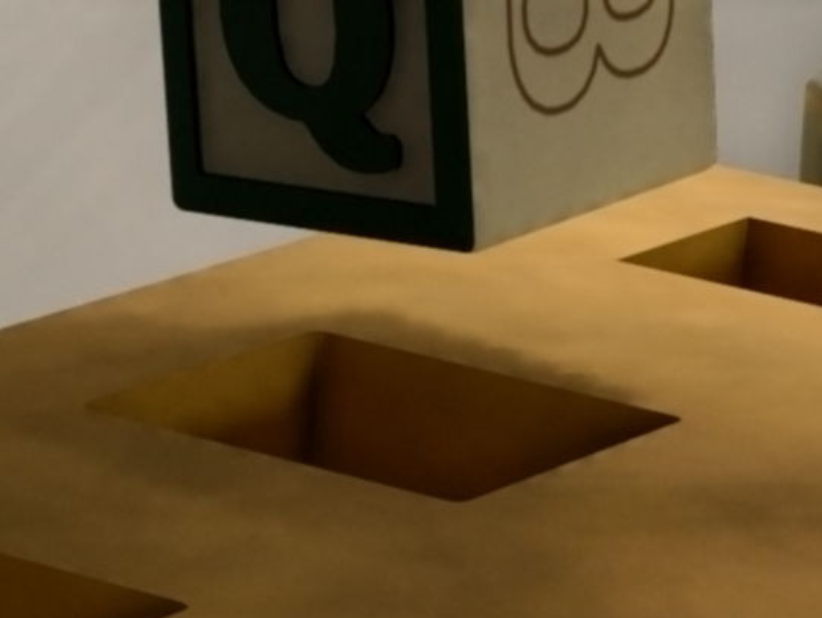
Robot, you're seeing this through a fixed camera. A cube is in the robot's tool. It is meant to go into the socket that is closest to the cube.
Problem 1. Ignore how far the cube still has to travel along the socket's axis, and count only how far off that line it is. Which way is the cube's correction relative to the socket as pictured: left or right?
Left
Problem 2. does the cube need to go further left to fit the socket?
yes
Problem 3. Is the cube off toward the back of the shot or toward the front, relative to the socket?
Toward the back
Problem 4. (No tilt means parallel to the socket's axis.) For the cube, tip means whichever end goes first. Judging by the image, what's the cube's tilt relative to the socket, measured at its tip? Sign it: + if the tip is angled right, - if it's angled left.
8°
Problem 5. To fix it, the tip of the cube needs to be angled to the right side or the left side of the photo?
It needs to be angled to the left side.
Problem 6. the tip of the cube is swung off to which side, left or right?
right
